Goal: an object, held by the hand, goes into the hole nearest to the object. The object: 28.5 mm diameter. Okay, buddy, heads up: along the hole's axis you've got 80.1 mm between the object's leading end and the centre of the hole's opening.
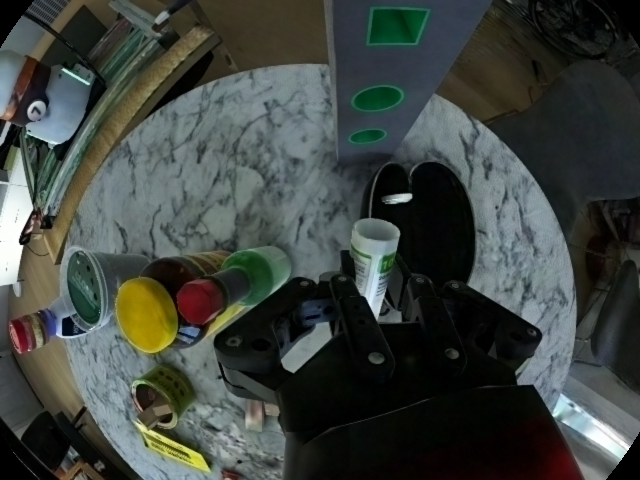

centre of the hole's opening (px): [377, 99]
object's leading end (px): [376, 228]
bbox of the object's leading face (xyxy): [353, 218, 400, 241]
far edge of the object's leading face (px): [379, 219]
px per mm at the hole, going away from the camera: 0.7
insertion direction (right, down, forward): [-0.13, -0.99, -0.01]
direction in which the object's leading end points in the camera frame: [0.05, -0.85, -0.52]
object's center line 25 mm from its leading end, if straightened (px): [381, 270]
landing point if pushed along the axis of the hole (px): [355, 105]
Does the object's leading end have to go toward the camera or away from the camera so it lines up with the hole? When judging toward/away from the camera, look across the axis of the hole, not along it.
toward
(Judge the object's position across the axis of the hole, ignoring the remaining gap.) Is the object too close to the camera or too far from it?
Too far
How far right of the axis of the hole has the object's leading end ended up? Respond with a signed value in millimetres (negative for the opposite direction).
-14.7
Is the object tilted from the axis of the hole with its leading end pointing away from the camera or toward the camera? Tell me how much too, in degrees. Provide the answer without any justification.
28 degrees toward
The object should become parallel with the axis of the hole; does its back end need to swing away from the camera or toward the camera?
toward
